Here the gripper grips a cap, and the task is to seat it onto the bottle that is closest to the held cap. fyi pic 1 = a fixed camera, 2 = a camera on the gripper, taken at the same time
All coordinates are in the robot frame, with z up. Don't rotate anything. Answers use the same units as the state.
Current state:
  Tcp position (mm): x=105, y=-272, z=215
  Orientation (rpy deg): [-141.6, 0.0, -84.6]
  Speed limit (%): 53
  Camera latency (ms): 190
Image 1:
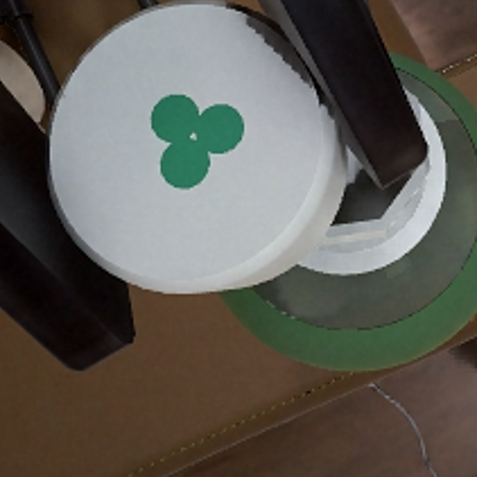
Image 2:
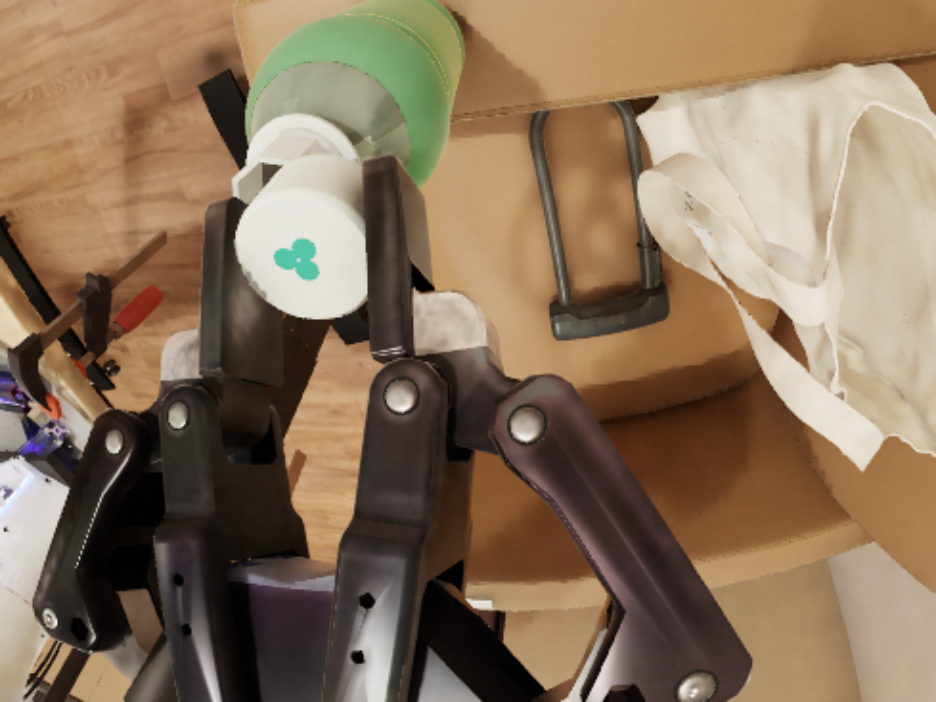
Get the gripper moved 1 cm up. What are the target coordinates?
x=105, y=-272, z=225
